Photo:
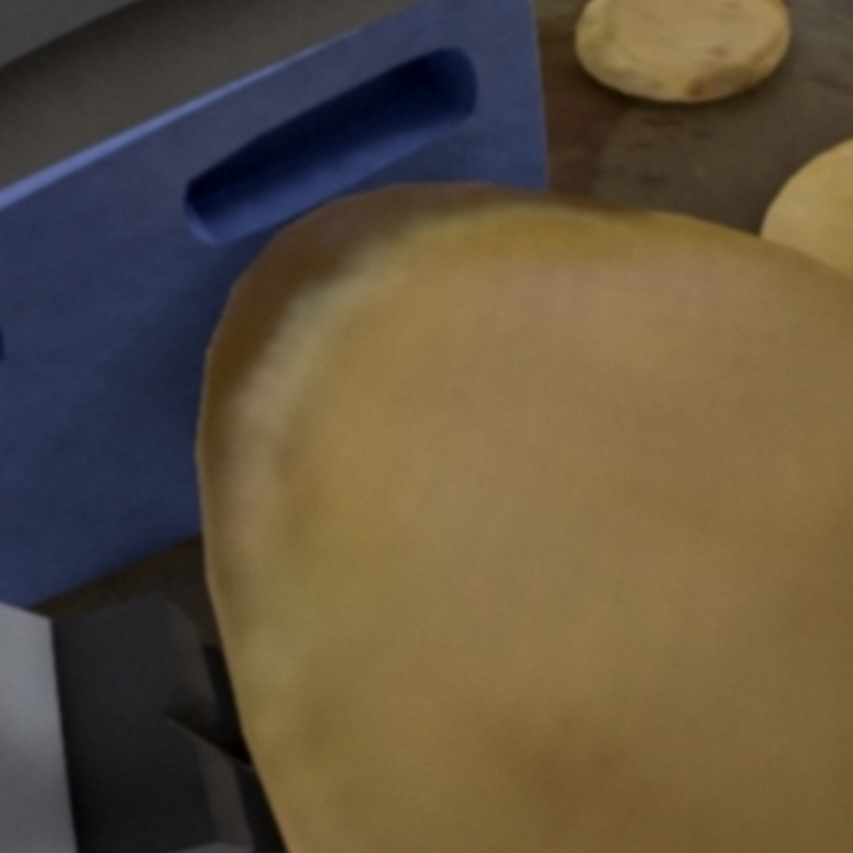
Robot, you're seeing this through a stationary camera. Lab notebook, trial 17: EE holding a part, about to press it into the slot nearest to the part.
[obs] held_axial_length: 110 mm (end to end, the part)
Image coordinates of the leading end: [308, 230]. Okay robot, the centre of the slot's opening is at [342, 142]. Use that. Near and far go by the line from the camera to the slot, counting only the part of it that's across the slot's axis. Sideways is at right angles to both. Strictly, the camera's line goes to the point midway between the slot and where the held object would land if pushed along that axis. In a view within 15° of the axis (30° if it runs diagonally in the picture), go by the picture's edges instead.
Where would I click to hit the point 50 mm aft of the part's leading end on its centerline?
[586, 497]
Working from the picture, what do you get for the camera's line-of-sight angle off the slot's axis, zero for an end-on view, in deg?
39 degrees
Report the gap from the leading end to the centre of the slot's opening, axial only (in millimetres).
5.1 mm
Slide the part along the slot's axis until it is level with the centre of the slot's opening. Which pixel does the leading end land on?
[292, 210]
